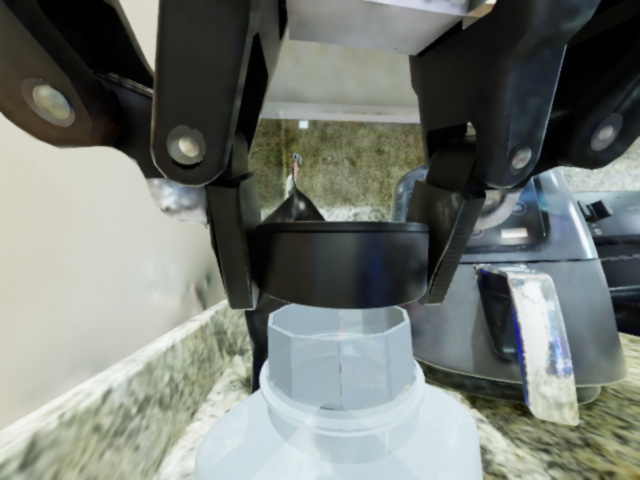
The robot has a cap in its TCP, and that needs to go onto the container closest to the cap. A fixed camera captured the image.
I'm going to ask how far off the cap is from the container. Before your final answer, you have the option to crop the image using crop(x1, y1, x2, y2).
crop(200, 170, 480, 450)
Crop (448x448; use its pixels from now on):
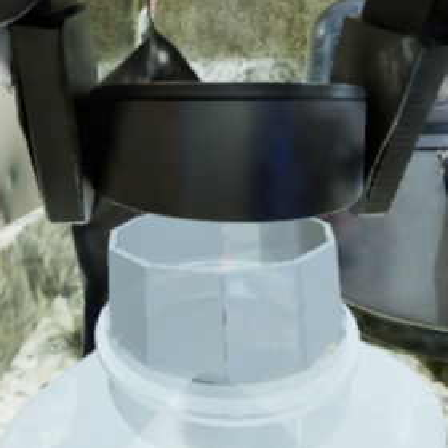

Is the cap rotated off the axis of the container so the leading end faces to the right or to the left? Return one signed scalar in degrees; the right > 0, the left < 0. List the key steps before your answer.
Leading end at (220, 176)
10 mm back along its center line: (220, 130)
If it were straight, that would be at (217, 130)
The difference has a component of 2.6 px to the right
At about 4.54 px/mm, that's 2.6 / 4.54 = 0.6 mm
Its tail end leans asin(0.6 / 10) = 3° that way, so its leading end points to the left
Final answer: -3

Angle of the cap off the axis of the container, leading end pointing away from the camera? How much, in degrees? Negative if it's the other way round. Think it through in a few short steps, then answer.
If it were straight, the cap would be seen about 83° from end-on
It's seen about 77° from end-on
Its tail end leans 83 - 77 = 6° nearer to the camera, so its leading end points further from the camera
Final answer: 6

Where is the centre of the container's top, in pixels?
(217, 227)

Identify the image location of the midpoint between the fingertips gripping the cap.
(218, 200)

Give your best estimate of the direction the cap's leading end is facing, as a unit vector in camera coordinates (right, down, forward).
[0.00, 1.00, 0.03]

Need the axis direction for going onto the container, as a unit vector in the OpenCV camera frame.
[0.04, 1.00, -0.08]

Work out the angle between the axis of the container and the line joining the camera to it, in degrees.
75

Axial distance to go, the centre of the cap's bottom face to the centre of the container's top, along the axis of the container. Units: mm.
11.9 mm

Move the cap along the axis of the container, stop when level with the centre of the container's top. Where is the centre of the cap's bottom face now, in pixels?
(223, 231)
